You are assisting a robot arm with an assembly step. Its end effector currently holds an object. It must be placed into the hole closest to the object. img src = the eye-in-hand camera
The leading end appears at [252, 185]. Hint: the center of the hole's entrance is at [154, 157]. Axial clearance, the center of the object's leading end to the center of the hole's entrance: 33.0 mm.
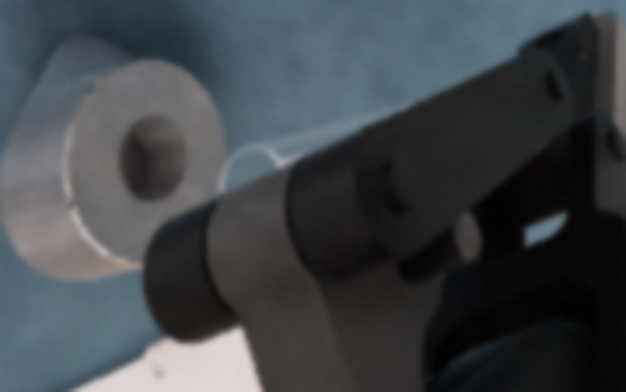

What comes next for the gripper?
Swing the object's back end 10.1° away from the viewer, pivoting on its leading end. Shift the object 13.6 mm toward the top of the picture. Then guide it straight in.
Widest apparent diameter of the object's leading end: 83 px
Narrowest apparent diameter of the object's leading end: 64 px
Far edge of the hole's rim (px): [186, 149]
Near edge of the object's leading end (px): [218, 195]
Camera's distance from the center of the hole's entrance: 29.1 cm
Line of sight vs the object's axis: 37.5°
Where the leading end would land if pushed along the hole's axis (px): [158, 209]
